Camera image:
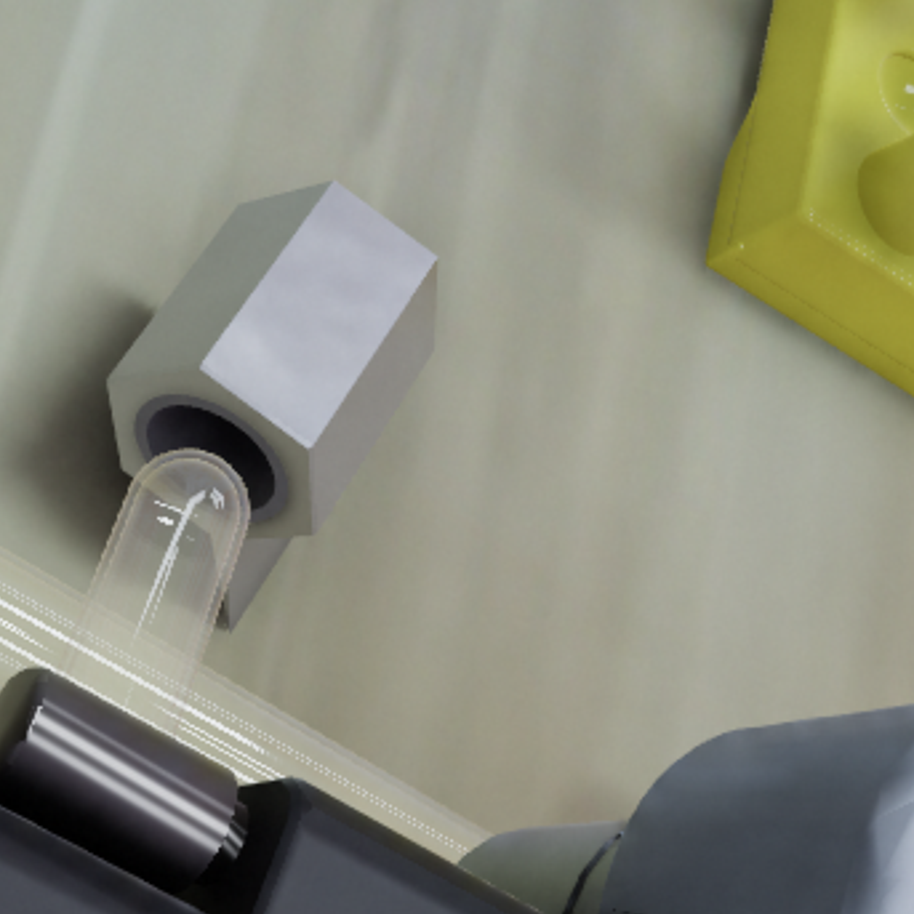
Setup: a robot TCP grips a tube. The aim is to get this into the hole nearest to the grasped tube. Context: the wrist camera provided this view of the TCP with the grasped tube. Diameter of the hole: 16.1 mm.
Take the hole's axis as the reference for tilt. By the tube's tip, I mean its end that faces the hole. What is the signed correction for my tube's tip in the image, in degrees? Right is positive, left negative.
13°
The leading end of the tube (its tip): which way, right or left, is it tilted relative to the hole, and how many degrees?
Left, 13°
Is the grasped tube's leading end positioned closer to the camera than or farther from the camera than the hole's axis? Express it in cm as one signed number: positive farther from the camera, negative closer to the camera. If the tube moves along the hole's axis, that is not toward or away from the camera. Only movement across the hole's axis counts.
-0.1
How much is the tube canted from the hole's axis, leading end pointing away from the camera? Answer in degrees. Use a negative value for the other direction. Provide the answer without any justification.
-3
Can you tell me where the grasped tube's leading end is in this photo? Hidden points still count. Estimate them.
[205, 460]
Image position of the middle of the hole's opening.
[209, 459]
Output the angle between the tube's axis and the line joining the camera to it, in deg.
59°
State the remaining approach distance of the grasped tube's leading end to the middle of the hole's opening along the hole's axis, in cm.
0.1 cm
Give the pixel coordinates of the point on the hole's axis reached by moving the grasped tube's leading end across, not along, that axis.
[205, 466]
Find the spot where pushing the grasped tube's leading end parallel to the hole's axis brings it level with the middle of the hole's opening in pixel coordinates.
[210, 454]
